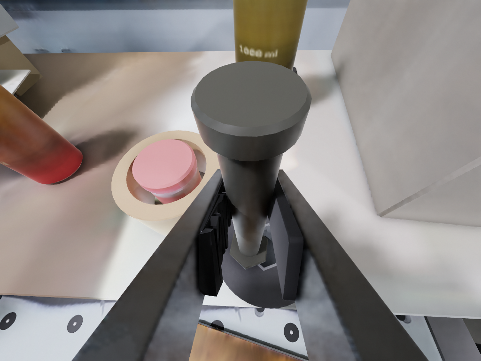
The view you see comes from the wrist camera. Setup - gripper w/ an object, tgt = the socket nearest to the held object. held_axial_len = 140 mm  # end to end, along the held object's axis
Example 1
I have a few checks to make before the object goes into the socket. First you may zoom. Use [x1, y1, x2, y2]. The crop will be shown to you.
[180, 140, 340, 300]
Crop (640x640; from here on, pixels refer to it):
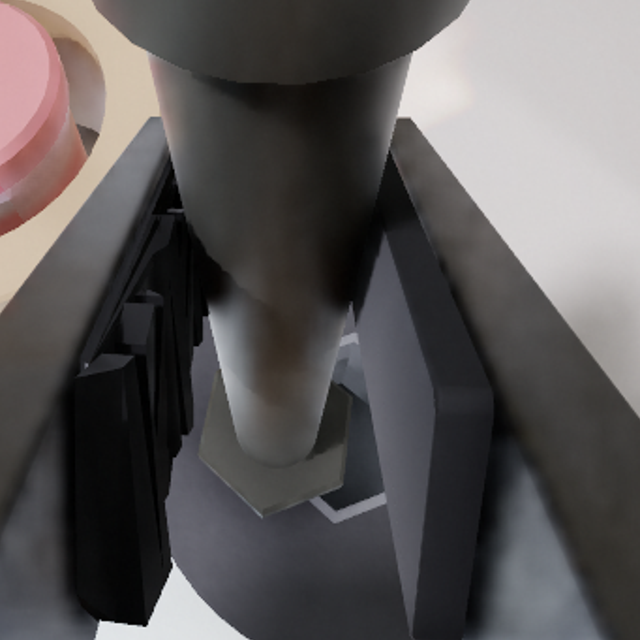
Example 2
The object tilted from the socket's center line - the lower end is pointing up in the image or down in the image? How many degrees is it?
Up, 1 degree
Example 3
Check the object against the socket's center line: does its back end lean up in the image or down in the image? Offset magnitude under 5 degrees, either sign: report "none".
none
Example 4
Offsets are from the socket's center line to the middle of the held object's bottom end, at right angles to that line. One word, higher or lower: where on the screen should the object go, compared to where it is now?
higher
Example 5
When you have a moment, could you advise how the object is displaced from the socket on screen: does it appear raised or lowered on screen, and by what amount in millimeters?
Lowered, 2 mm
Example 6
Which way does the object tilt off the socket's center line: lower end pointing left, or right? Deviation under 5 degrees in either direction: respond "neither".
neither
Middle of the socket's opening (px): (345, 421)
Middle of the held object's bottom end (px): (276, 431)
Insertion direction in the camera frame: [0.03, 0.54, 0.84]
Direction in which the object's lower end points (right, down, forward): [0.03, 0.53, 0.85]
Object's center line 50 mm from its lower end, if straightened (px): (279, 358)
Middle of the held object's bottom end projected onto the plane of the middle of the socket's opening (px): (276, 432)
